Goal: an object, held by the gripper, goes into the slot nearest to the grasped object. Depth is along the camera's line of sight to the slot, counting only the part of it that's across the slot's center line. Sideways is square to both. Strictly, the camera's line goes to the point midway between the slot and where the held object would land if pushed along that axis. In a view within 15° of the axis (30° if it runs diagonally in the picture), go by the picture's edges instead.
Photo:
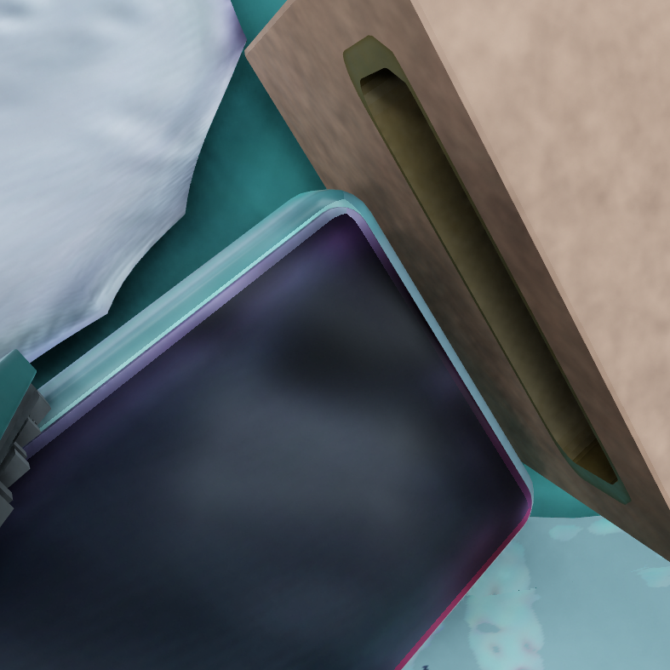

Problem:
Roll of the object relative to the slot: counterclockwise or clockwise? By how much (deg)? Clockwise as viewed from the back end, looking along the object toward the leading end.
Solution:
1° clockwise
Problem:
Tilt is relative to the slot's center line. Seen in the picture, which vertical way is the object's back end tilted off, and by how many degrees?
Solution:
Down, 4°
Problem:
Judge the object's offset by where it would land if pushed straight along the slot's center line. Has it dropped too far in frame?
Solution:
Yes
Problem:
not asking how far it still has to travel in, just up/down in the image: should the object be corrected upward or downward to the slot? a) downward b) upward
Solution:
b
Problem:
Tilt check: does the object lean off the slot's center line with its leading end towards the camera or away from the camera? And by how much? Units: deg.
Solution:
4° away
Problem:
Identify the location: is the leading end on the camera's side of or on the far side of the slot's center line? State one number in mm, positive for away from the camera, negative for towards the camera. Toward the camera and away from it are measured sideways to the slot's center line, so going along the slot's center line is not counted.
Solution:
16.2
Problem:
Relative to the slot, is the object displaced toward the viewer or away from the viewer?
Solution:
Away from the viewer
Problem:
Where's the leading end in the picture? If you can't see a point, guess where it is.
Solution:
(444, 349)
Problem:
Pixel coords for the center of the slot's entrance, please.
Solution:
(496, 298)
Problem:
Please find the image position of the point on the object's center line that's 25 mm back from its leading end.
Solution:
(342, 447)
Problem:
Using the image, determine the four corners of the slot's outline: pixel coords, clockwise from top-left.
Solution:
(353, 82), (395, 62), (625, 493), (564, 456)
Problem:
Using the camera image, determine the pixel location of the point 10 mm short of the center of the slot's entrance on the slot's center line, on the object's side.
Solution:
(448, 337)
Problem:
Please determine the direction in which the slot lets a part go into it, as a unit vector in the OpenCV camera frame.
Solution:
[0.79, -0.58, 0.20]
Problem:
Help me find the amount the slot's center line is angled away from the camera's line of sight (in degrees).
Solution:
66
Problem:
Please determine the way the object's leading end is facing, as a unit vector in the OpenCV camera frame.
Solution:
[0.75, -0.60, 0.29]
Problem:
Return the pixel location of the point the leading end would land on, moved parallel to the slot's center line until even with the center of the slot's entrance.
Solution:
(472, 326)
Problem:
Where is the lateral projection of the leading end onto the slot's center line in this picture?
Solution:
(463, 325)
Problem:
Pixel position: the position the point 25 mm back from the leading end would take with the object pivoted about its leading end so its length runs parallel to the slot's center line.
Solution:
(335, 439)
